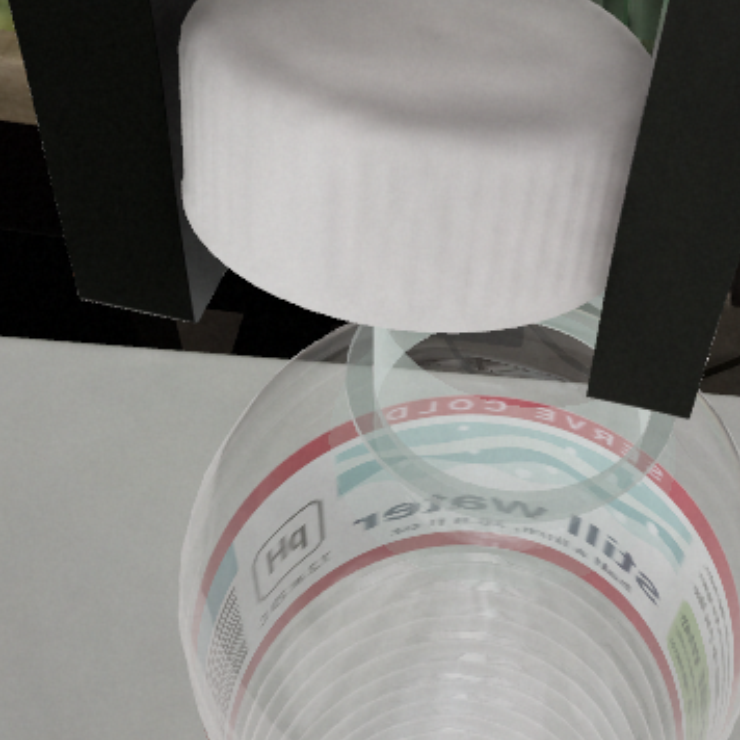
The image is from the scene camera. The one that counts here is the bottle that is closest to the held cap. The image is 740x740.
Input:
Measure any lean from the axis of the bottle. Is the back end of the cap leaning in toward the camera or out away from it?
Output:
away
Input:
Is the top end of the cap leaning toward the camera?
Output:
No
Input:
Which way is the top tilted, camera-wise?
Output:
Away from the camera.
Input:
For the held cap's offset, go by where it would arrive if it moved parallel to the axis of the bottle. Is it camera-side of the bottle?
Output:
Yes.
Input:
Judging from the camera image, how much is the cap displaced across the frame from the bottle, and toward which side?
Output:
8.2 mm toward the left
